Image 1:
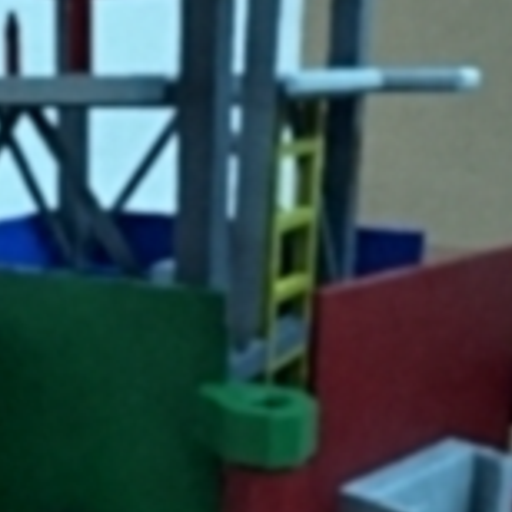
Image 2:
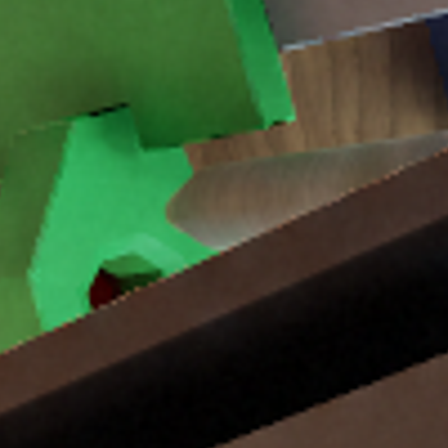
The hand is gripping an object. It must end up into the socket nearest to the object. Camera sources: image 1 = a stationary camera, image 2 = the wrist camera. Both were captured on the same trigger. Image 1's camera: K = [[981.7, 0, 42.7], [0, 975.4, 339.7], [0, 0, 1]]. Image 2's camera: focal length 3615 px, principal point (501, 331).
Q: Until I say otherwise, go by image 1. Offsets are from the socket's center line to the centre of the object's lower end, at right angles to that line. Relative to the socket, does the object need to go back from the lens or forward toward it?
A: Forward toward the lens, 3.0 mm.

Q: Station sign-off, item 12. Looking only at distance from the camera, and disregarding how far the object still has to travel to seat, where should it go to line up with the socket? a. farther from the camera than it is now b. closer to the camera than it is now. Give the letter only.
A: b

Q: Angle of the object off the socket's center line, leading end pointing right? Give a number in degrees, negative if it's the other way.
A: -1

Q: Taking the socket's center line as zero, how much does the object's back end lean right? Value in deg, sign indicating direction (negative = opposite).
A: 1

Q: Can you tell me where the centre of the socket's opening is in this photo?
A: (266, 399)

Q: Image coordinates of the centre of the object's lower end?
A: (240, 353)

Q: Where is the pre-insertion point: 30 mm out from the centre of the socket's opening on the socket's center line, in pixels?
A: (274, 236)

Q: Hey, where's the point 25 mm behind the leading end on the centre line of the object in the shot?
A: (249, 218)

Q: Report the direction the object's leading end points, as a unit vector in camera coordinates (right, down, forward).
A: [-0.01, 0.96, 0.27]

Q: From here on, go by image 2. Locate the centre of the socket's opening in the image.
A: (137, 298)

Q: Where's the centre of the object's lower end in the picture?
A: (177, 212)

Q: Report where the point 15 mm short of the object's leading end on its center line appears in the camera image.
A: (283, 198)

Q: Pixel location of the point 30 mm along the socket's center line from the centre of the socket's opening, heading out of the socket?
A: (346, 270)

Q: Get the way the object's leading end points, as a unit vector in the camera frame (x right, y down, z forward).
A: [-0.56, 0.03, 0.83]

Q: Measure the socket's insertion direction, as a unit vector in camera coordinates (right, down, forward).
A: [-0.55, 0.05, 0.83]

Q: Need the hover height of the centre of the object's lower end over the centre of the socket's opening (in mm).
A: 7.8

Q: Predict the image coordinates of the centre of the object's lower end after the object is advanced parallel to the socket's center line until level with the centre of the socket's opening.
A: (127, 220)

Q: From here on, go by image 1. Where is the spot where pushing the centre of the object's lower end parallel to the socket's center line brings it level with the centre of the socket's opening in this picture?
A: (239, 393)
